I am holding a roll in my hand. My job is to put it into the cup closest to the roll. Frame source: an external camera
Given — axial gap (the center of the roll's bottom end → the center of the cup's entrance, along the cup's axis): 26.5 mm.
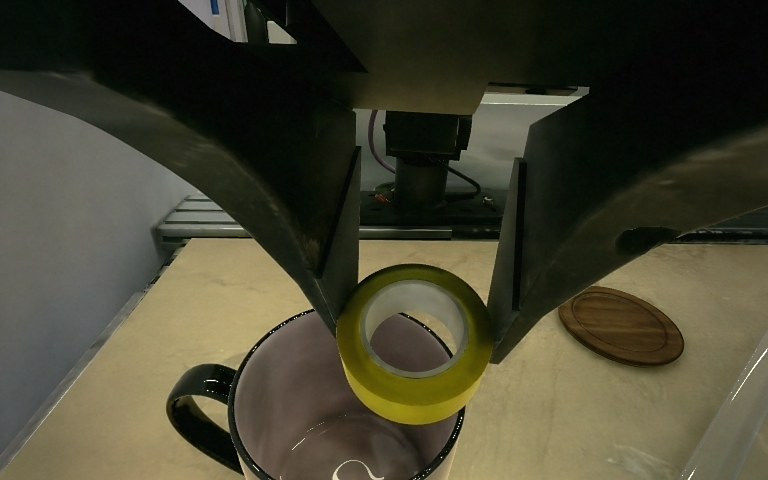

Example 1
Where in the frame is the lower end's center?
(412,349)
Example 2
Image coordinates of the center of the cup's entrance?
(349,379)
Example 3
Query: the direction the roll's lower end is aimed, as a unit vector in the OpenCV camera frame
[0.03, 0.66, 0.75]
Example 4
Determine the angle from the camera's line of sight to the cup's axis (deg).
39
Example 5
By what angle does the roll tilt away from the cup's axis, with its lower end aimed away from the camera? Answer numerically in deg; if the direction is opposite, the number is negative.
18
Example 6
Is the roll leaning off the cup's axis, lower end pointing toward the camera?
No
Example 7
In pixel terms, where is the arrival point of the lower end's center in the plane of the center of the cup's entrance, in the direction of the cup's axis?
(407,399)
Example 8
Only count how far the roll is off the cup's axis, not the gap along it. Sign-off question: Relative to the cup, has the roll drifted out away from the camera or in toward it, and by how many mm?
In toward the camera, 8 mm
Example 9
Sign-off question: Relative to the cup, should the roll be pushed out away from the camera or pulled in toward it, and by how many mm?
Out away from the camera, 8 mm
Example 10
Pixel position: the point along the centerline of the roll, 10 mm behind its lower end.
(413,335)
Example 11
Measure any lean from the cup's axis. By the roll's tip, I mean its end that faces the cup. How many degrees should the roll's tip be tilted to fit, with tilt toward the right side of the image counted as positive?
-3°
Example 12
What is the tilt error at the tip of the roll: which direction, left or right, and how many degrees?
Right, 3°
